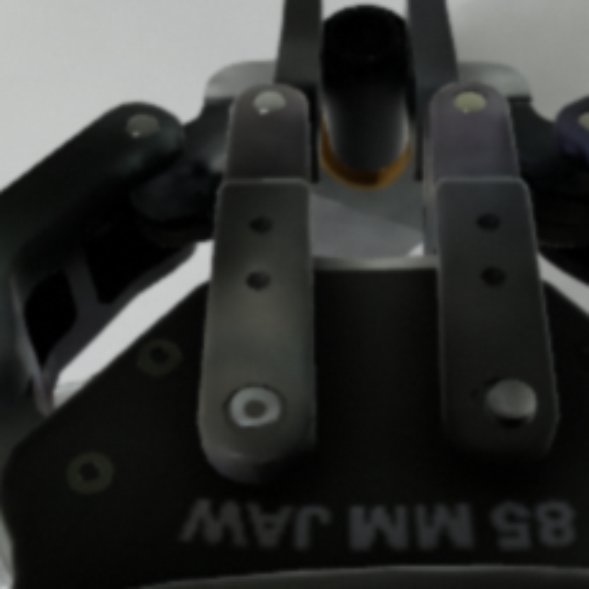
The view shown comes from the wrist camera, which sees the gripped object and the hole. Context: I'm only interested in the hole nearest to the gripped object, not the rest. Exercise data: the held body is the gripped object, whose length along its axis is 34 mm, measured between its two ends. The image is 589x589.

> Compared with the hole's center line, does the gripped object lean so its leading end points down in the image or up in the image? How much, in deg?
down, 13°
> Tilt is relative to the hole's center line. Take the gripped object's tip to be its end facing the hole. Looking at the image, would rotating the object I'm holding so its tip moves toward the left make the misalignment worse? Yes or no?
No
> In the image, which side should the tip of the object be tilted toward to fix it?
Left
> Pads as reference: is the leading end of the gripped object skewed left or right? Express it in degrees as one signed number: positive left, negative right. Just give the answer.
-2
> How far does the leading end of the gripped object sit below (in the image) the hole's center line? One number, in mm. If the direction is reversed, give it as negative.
7.4
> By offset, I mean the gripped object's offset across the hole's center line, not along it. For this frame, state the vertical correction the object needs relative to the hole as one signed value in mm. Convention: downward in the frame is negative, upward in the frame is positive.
+7.4 mm
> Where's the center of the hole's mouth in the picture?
(362, 140)
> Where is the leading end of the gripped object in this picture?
(368, 140)
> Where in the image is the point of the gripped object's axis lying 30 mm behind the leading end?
(364, 46)
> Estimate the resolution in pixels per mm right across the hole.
4.1
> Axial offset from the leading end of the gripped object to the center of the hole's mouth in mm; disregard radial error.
16.8 mm
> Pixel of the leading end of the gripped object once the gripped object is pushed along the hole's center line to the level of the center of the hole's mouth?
(345, 168)
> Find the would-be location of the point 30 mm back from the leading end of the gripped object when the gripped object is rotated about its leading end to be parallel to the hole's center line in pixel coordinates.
(419, 78)
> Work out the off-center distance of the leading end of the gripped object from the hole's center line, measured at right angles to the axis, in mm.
8.7 mm
